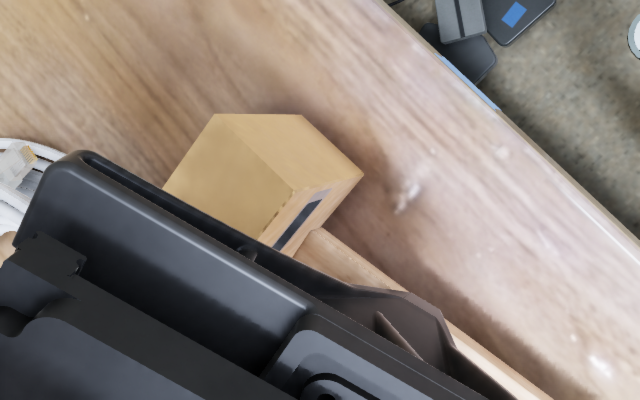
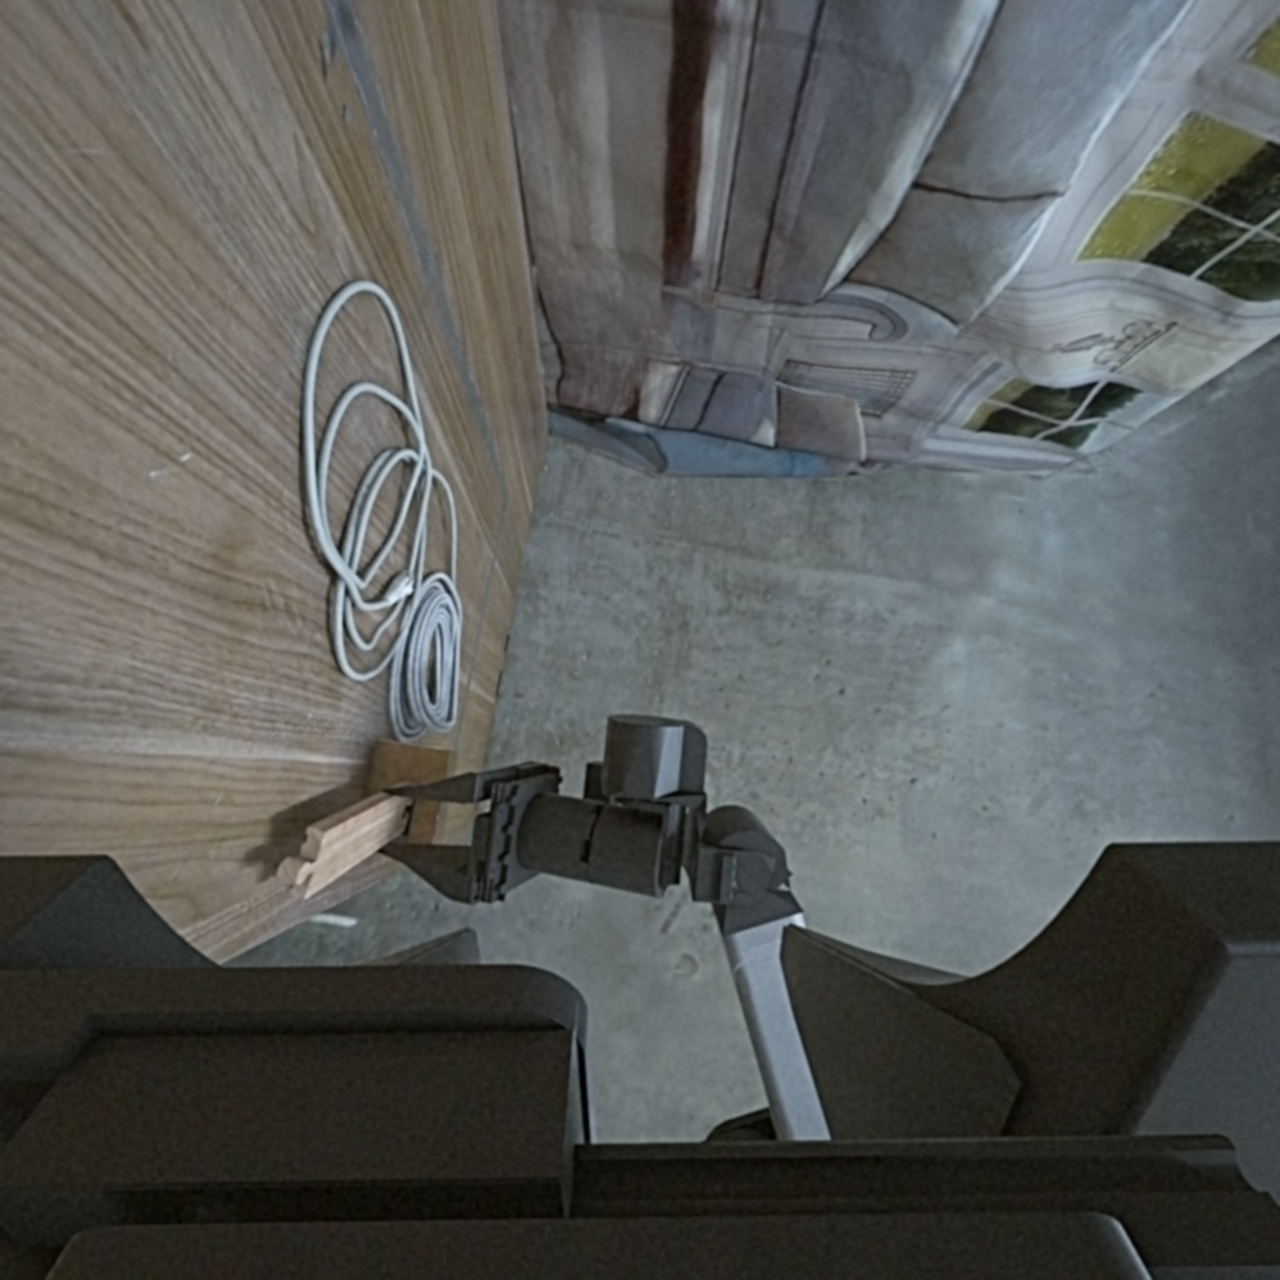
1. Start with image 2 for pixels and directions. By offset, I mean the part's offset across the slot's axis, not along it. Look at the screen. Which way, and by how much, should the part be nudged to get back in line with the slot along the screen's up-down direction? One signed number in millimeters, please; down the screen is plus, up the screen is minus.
+5.3 mm
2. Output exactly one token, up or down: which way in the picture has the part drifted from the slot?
up
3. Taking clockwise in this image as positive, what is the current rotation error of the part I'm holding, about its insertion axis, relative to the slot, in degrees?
+7°
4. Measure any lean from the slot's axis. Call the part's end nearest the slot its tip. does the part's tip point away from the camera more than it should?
no
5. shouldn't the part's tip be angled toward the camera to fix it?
no
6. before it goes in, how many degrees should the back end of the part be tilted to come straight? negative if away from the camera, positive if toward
+5°
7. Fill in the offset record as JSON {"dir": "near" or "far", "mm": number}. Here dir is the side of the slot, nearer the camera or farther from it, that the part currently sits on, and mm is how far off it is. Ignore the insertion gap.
{"dir": "near", "mm": 3.6}
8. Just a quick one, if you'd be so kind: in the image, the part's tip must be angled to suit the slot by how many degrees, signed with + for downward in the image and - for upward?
+5°
